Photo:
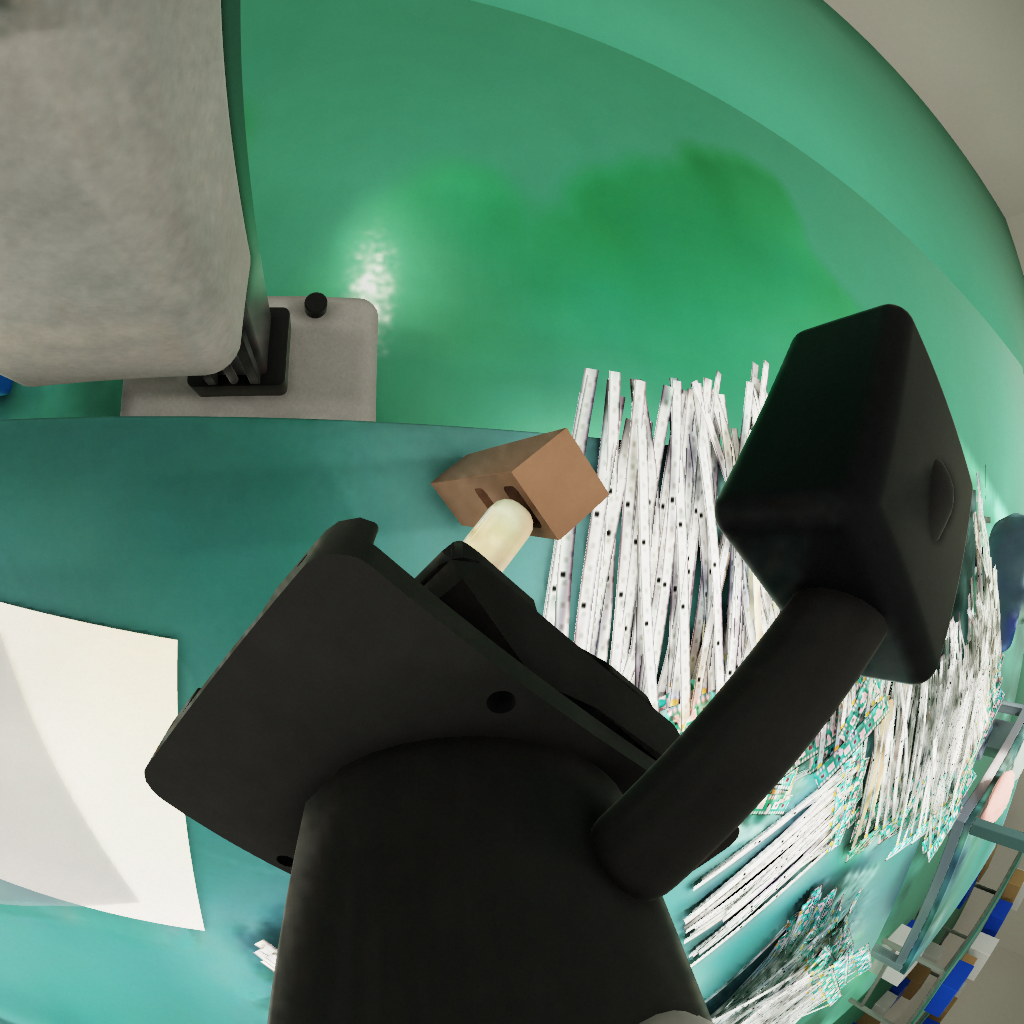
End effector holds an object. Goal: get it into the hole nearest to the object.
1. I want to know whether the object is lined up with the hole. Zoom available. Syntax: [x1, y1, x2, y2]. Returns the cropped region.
[460, 460, 580, 580]
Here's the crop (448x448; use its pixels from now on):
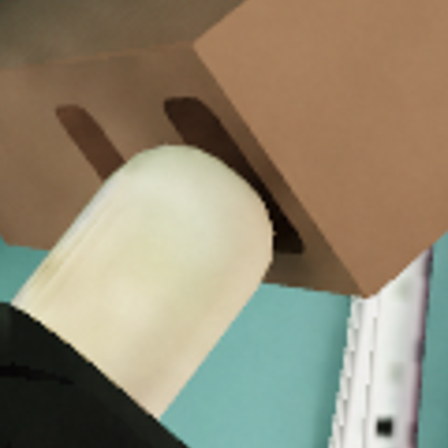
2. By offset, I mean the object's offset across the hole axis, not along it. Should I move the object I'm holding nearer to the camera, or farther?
I should move it farther.
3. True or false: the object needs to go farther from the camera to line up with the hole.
True
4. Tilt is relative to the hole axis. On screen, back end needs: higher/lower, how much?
Higher, 11°
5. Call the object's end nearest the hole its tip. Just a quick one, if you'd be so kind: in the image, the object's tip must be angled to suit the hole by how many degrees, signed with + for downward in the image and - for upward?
+11°
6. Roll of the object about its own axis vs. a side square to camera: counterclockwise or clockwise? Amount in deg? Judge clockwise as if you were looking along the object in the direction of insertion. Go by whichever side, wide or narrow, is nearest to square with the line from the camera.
6° clockwise
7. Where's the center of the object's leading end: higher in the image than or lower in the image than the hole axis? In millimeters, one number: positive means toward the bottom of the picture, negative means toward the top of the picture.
0
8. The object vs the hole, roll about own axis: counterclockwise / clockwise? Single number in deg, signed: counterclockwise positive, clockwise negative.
13
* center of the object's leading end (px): (227,175)
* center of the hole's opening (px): (233,176)
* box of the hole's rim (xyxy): [154, 95, 314, 256]
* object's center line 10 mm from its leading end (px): (163,258)
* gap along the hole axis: 2 mm
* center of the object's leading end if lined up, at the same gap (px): (217,189)
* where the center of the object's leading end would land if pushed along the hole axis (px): (243,162)
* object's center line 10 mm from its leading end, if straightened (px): (148,242)
